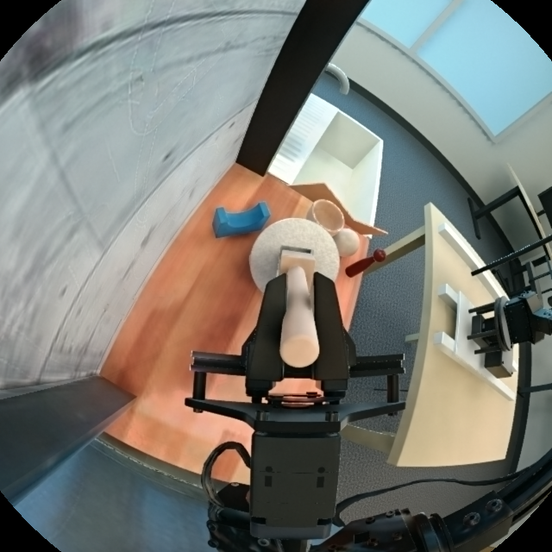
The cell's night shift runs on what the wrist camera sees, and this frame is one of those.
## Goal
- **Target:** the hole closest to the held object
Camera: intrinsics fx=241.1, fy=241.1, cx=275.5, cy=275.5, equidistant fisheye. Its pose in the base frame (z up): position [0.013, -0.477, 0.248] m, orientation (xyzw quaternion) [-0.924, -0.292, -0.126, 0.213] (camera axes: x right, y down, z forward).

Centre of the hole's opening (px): (295, 263)
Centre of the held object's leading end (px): (295, 266)
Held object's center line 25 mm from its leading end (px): (295, 272)
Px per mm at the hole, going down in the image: 1.1
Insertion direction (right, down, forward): [0.05, -0.24, 0.97]
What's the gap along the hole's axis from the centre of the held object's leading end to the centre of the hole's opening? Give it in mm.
Hard to tell when looking along the axis: roughly 0 to 20 mm. A side view would settle it.
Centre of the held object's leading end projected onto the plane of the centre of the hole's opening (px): (294, 265)
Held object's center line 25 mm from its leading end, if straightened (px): (295, 272)
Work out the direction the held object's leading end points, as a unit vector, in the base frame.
[0.01, 0.65, -0.76]
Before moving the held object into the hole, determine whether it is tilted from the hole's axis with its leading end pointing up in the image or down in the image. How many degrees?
1° down
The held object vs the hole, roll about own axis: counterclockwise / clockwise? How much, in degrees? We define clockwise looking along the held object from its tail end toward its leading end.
0°
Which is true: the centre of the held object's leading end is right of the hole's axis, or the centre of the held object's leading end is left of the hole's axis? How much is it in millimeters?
0 mm
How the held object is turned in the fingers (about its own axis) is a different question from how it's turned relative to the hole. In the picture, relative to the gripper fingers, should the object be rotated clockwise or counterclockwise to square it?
It should be rotated counterclockwise.
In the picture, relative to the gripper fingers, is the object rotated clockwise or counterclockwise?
It's rotated clockwise.
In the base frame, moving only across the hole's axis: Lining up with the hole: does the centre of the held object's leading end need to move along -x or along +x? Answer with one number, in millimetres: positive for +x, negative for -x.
-1
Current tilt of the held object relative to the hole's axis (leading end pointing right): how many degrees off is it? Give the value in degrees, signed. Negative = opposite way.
0
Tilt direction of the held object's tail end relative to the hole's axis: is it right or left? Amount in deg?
0°
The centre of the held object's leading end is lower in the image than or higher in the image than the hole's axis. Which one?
Lower
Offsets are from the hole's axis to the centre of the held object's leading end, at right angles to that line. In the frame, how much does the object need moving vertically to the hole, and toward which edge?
2 mm, toward the top edge
